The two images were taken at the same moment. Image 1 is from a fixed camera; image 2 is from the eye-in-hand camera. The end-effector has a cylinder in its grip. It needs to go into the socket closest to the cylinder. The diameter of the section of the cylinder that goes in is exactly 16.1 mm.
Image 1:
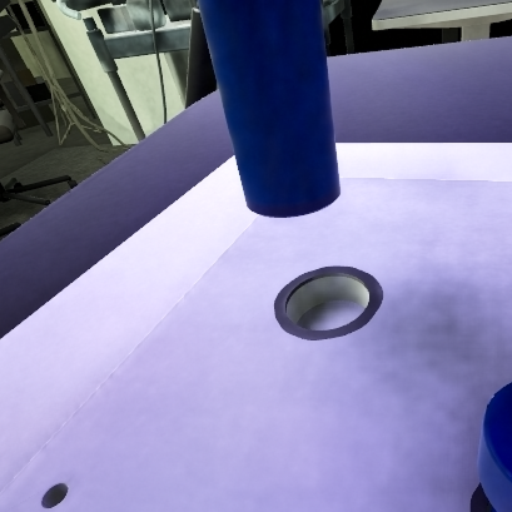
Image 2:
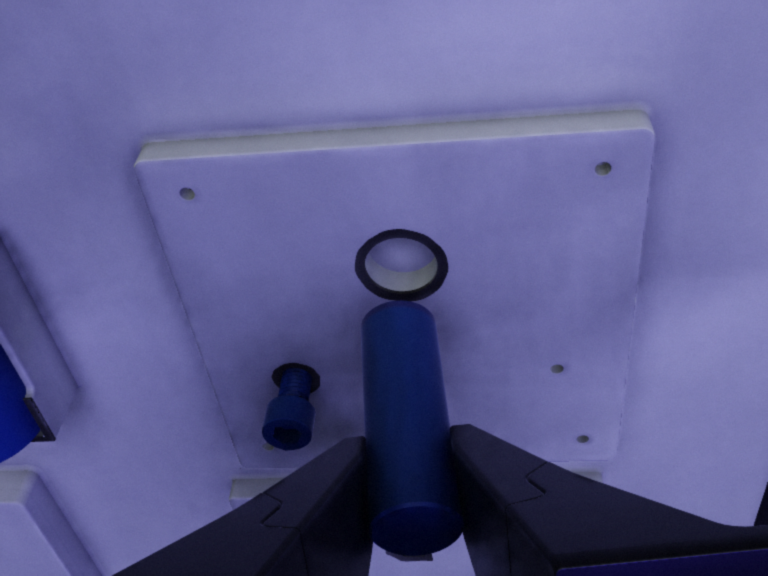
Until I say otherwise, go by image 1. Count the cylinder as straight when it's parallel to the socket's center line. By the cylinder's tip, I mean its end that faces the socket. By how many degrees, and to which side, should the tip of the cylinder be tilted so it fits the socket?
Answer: 3° to the right
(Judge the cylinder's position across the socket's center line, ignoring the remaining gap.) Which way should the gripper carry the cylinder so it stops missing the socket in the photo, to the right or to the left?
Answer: It should carry it to the right.
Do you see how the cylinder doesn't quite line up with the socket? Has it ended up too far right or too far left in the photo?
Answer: It's ended up too far left.
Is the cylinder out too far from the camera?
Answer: Yes
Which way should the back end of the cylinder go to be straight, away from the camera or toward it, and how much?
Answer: Toward the camera, 5 degrees.
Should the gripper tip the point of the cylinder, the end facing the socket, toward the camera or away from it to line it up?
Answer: Away from it
